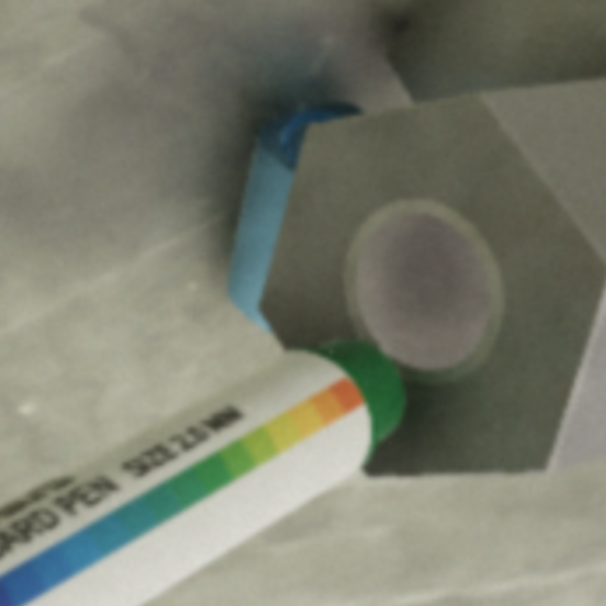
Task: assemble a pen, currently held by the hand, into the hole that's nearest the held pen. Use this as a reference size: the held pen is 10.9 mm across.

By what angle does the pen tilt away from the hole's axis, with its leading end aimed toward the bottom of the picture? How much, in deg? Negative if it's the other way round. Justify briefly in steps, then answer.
Leading end at (360, 387)
30 mm back along its center line: (146, 512)
If it were straight, that would be at (117, 449)
The difference has a component of 67.0 px toward the bottom of the picture
At about 13.92 px/mm, that's 67.0 / 13.92 = 4.8 mm
Its rear end leans asin(4.8 / 30) = 9° that way, so its leading end points toward the top of the picture
So: -9
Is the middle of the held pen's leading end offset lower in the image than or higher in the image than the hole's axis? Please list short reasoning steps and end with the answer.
Leading end at (360, 387), hole at (421, 291)
Gap along the axis ≈ 1.9 mm
Pushed straight in, it lands at (374, 383)
Its miss has a component of 78.7 px toward the bottom of the picture
Scale that way ≈ 12.29 px/mm
Offset = 78.7 / 12.29 = 6.4 mm
So: Lower
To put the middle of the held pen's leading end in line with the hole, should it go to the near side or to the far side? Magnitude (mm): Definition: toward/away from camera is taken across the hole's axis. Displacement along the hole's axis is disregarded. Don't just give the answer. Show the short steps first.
Leading end at (360, 387), hole at (421, 291)
Gap along the axis ≈ 1.9 mm
Pushed straight in, it lands at (374, 383)
Its miss has a component of 70.0 px to the far side
Scale that way ≈ 9.98 px/mm
Offset = 70.0 / 9.98 = 7.0 mm
So: Near side, 7.0 mm
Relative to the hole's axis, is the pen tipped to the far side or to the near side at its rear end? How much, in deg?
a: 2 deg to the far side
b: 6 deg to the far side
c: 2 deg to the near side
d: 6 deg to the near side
c
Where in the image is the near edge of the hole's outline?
(486, 275)
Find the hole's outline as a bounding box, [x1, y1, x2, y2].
[356, 213, 490, 369]
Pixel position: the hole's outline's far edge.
(359, 307)
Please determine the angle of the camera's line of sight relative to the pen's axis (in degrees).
37 deg
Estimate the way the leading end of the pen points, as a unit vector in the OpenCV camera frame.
[0.68, -0.20, 0.70]
